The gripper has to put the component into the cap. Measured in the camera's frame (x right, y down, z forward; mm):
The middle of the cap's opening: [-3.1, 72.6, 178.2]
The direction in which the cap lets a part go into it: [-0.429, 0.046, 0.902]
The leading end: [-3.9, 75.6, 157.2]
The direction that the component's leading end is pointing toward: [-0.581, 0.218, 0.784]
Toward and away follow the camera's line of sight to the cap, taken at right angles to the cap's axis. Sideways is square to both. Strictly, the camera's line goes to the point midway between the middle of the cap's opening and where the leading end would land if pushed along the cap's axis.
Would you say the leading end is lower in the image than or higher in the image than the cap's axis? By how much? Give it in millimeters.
9.6 mm lower

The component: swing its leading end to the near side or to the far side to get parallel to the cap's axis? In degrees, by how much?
1° to the far side

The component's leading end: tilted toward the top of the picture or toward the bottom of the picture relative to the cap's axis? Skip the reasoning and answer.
down

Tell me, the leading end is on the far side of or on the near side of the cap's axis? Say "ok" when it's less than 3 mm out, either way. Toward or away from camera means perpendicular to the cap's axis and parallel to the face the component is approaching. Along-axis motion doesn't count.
near side
